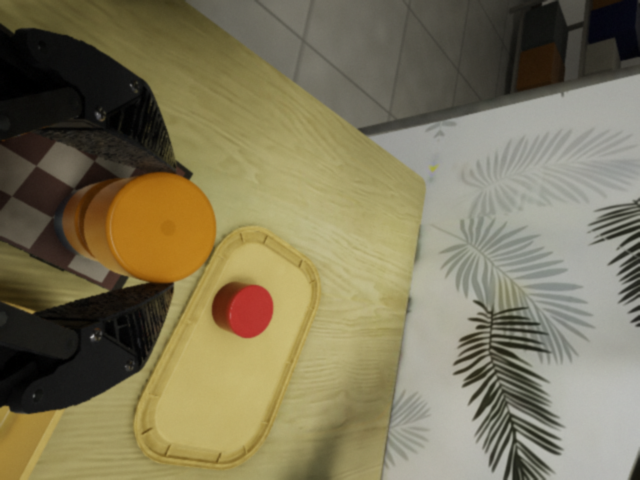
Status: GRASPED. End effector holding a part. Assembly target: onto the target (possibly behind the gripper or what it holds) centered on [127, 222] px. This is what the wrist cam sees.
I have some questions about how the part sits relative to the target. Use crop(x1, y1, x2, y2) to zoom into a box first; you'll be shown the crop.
crop(0, 100, 230, 330)
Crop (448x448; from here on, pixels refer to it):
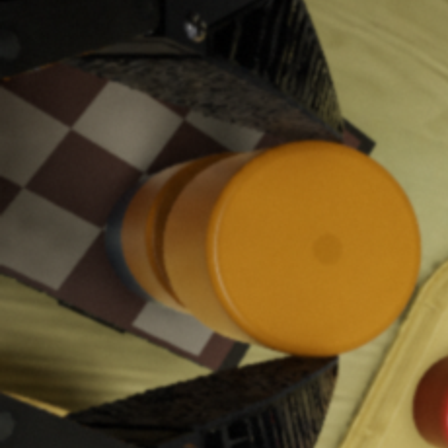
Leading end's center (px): x=270, y=248
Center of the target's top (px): x=247, y=238
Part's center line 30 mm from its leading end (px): x=315, y=249
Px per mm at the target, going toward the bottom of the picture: 3.2
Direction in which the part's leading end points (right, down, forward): [-0.72, -0.03, 0.69]
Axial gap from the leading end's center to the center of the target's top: 27.8 mm
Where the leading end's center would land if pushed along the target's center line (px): x=238, y=247
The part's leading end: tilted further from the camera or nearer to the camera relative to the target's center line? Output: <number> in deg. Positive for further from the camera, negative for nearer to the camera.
-2
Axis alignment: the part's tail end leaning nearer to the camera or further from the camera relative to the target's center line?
Further
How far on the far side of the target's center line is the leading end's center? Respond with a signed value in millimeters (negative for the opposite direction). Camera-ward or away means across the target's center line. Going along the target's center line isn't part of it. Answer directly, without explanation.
-2.7
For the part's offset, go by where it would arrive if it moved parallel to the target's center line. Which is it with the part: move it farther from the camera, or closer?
Move it farther from the camera, 2.7 mm.
